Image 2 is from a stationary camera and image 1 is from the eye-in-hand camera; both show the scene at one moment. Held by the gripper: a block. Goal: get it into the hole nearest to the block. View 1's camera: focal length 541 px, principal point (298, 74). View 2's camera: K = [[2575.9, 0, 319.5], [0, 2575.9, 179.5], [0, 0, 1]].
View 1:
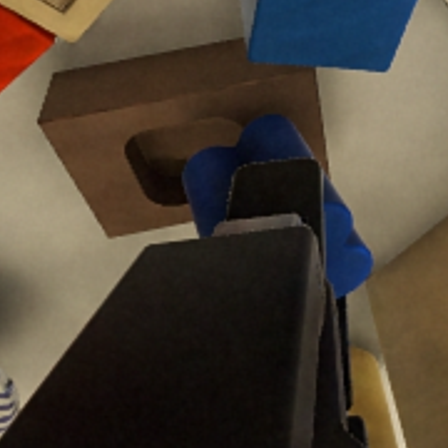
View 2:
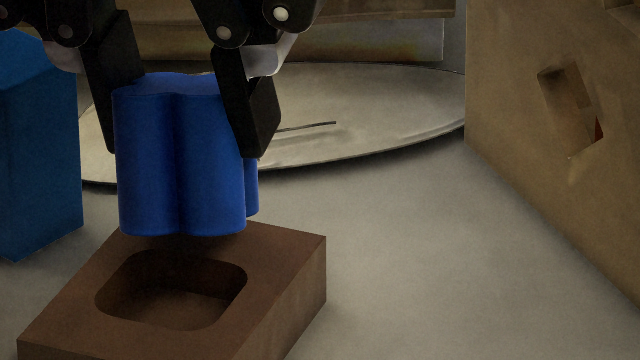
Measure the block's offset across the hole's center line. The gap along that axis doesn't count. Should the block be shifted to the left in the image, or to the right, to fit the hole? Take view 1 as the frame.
It should be shifted to the left.

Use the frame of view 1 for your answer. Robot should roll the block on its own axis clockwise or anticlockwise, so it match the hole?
clockwise

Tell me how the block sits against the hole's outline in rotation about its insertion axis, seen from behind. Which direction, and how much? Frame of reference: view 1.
Counterclockwise, 12 degrees

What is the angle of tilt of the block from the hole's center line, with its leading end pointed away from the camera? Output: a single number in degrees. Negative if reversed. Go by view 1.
12

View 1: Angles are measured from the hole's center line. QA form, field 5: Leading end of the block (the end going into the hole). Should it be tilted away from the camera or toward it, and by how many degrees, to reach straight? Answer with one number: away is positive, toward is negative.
-12°

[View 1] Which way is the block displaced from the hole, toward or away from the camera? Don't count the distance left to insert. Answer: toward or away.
toward

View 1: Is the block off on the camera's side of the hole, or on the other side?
the camera's side

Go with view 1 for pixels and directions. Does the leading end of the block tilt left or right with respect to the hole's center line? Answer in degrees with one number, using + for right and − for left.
-13
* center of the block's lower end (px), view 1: (252, 175)
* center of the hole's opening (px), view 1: (193, 164)
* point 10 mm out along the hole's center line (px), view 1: (193, 189)
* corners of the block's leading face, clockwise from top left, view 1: (169, 166), (282, 102), (322, 183), (224, 242)
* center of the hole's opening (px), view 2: (171, 288)
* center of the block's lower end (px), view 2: (190, 221)
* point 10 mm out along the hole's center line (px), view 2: (170, 258)
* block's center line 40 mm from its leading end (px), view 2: (181, 83)
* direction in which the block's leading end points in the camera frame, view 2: [0.05, 0.97, 0.23]
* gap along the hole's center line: 11.2 mm
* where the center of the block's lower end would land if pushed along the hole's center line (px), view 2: (191, 254)
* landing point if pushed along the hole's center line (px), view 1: (249, 148)
